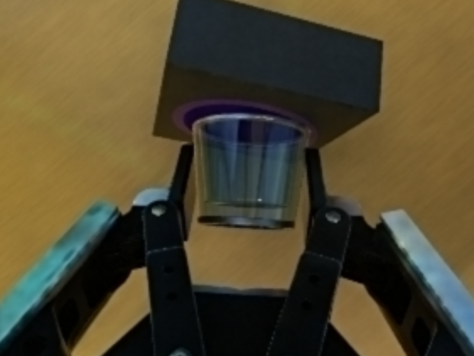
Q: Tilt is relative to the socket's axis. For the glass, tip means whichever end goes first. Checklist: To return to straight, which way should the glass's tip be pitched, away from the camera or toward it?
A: The tip should be pitched 5° away from the camera.

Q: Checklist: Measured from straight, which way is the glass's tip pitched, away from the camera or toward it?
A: The tip is pitched 5° toward the camera.

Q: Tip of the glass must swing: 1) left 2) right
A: 2

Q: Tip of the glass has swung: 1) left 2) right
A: 1

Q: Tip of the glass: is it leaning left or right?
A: Left.

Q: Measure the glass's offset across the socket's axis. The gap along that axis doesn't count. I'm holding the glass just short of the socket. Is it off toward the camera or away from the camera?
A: It's off toward the camera.

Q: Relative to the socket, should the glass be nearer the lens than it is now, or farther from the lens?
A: Farther

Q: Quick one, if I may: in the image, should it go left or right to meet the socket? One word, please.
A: left

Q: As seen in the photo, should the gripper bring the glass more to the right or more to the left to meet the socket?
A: It should bring it more to the left.
